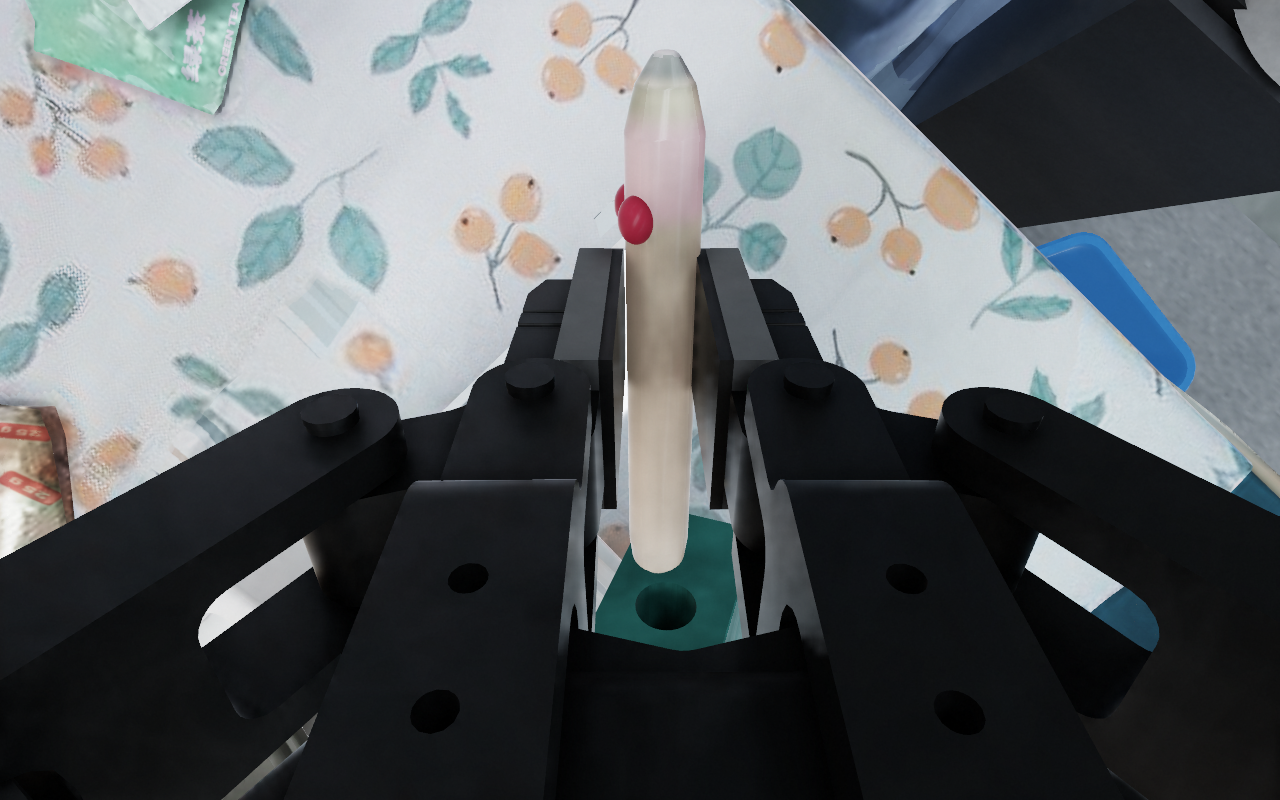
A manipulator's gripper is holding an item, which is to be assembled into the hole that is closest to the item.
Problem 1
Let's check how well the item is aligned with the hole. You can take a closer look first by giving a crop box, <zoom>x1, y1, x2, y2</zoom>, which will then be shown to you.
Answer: <zoom>480, 420, 780, 720</zoom>
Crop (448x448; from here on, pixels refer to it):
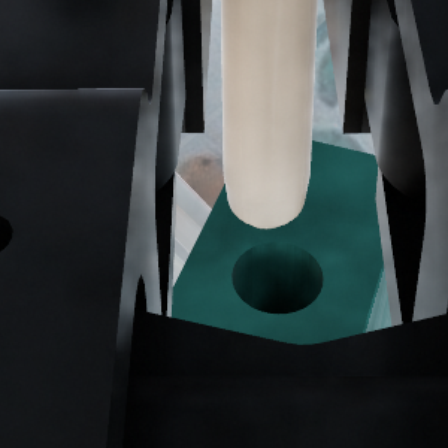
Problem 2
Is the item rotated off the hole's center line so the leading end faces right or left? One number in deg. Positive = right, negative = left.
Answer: 1
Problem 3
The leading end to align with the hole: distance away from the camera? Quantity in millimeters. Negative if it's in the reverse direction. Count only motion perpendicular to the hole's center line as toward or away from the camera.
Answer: -1
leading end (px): [266, 215]
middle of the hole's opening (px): [277, 276]
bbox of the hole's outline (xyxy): [231, 242, 323, 314]
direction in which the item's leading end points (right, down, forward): [0.00, 0.84, 0.54]
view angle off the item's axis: 45 degrees
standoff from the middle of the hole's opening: 10 mm
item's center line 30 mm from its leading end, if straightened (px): [271, 32]
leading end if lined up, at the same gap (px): [279, 224]
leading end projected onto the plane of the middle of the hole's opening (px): [264, 267]
